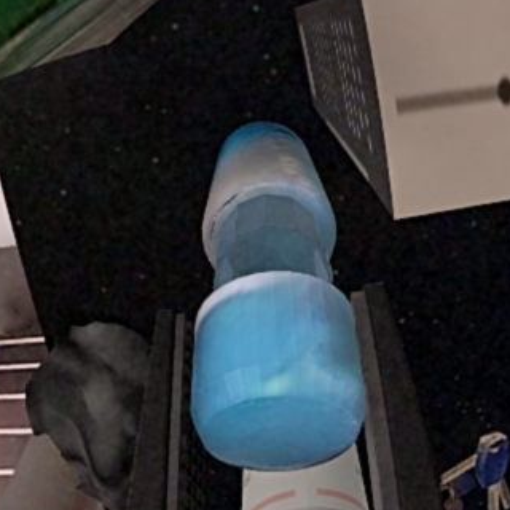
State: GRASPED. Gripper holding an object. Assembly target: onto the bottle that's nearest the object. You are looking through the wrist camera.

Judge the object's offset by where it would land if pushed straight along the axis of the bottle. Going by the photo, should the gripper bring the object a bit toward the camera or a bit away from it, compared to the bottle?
A bit toward the camera, 2 mm.
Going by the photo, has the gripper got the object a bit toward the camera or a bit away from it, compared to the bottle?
A bit away from the camera, 2 mm.
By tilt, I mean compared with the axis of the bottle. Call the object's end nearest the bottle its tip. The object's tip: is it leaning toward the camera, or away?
toward
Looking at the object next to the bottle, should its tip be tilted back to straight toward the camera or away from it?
Its tip should be tilted back away from the camera.
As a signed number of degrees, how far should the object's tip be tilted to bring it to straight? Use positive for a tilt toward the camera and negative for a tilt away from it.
-19°
